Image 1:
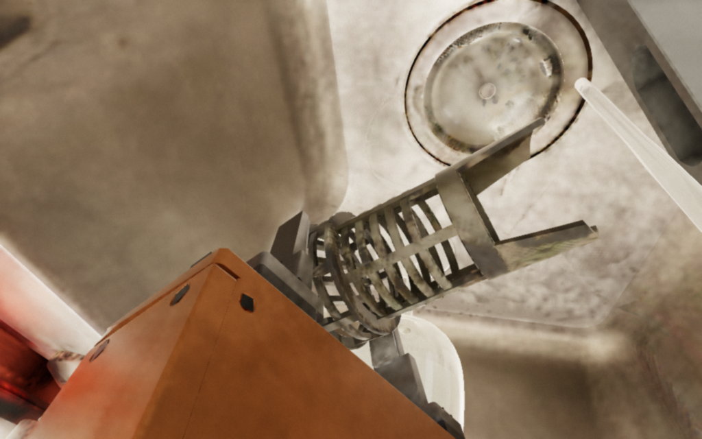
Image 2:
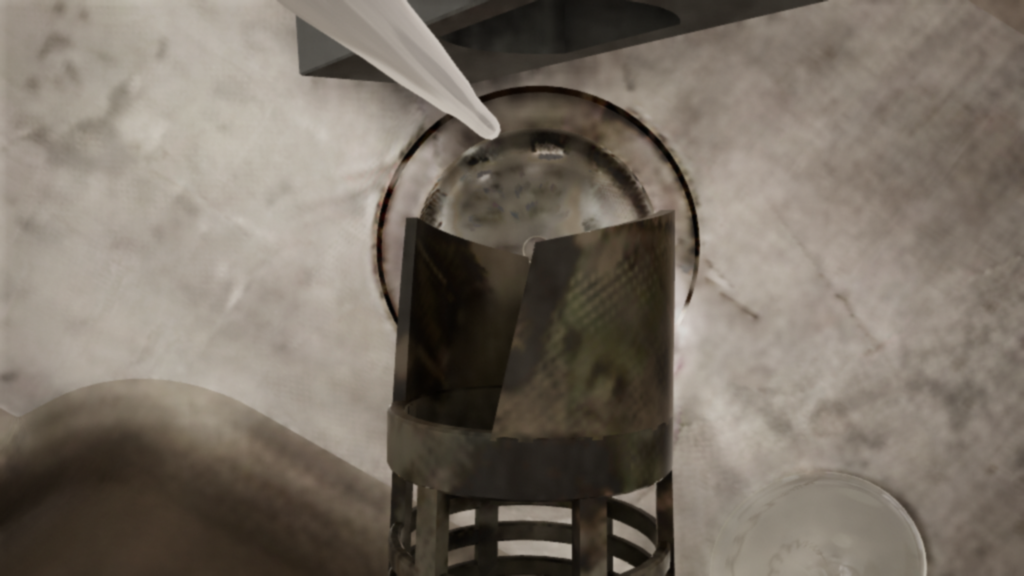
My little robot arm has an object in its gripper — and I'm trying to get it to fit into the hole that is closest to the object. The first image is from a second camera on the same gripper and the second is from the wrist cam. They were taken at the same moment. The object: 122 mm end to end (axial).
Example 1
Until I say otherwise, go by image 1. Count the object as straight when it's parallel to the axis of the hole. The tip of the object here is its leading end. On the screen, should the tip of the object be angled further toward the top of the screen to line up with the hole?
No

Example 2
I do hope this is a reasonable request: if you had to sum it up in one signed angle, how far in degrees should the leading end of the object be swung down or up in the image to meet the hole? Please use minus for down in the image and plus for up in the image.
-4°

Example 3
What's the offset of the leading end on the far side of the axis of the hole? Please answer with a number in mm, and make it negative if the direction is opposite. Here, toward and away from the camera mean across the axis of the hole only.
-26.5

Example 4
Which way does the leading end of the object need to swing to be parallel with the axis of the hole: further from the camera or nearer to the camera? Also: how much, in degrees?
Nearer, 8°

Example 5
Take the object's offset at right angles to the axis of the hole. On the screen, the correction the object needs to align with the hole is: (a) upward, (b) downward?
(a) upward

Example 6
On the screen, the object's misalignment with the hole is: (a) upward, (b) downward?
(b) downward
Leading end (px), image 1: (571, 175)
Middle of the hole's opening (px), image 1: (663, 106)
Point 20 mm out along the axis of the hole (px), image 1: (604, 131)
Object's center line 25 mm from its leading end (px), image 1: (507, 204)
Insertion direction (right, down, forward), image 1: [0.77, -0.35, -0.53]
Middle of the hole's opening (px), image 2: (555, 30)
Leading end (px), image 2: (531, 213)
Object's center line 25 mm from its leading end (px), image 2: (530, 347)
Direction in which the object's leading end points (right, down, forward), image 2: [0.01, -1.00, 0.00]
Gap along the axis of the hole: 38.5 mm

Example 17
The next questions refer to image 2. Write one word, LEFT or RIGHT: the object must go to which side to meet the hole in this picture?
RIGHT

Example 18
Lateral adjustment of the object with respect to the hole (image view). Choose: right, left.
Right
